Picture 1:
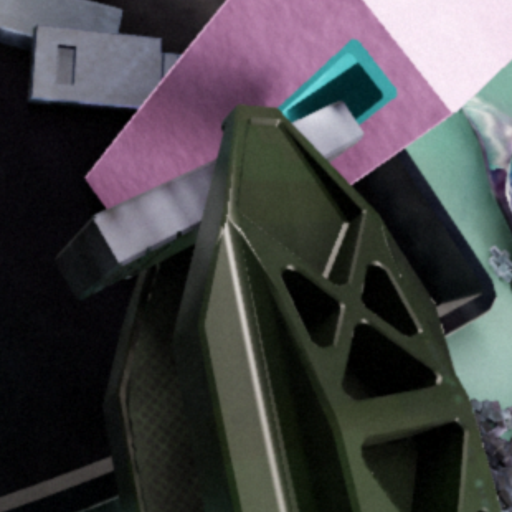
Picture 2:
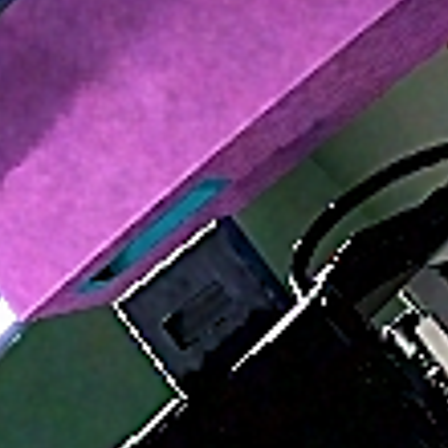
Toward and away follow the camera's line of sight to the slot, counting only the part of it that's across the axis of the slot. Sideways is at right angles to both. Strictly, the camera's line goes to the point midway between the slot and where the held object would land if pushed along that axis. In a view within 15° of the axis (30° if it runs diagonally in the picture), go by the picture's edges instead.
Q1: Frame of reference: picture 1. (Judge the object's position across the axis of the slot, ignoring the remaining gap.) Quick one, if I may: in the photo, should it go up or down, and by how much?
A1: Up, 4 mm

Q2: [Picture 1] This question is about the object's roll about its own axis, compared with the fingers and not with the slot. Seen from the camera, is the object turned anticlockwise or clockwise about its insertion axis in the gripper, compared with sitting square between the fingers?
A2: Clockwise

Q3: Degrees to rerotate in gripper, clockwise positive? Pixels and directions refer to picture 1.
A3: -5°

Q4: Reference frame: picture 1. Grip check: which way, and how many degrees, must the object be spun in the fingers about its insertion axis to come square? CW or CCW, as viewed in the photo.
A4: CCW 5°

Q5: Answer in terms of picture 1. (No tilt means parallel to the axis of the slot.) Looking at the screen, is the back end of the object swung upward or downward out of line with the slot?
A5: upward
